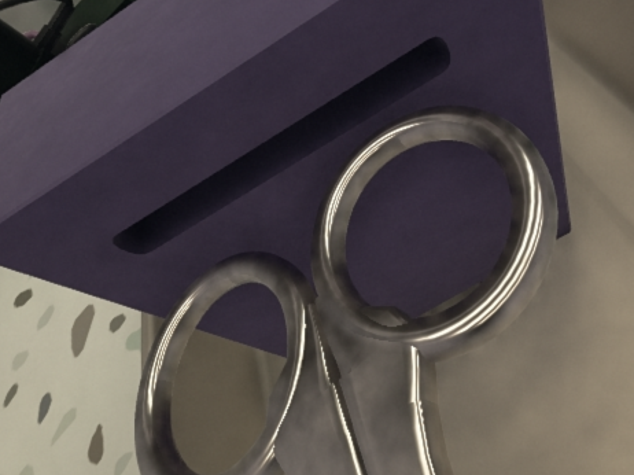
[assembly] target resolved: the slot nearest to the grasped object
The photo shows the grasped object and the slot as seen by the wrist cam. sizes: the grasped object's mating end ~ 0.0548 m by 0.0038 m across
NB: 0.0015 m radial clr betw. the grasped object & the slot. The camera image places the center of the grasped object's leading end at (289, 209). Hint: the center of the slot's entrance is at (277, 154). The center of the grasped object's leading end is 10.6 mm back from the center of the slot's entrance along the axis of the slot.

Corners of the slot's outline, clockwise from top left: (104, 242), (441, 30), (454, 65), (141, 257)
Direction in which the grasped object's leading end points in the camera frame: [-0.35, -0.61, 0.71]
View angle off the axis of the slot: 44°
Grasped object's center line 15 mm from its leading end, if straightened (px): (318, 311)
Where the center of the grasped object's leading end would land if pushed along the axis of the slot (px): (273, 154)

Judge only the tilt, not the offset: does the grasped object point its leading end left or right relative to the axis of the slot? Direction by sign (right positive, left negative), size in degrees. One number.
-2

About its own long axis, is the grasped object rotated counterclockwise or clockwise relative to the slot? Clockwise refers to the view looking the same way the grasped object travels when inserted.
Counterclockwise

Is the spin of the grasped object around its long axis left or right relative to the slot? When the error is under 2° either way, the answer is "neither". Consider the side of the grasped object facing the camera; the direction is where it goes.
Left

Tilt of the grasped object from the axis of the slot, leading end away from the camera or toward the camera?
Away

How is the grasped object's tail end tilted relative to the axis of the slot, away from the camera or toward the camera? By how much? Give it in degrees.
8° toward

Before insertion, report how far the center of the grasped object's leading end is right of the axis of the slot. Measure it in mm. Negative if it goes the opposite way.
-0.5

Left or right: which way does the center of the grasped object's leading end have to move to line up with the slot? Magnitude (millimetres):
0.5 mm right
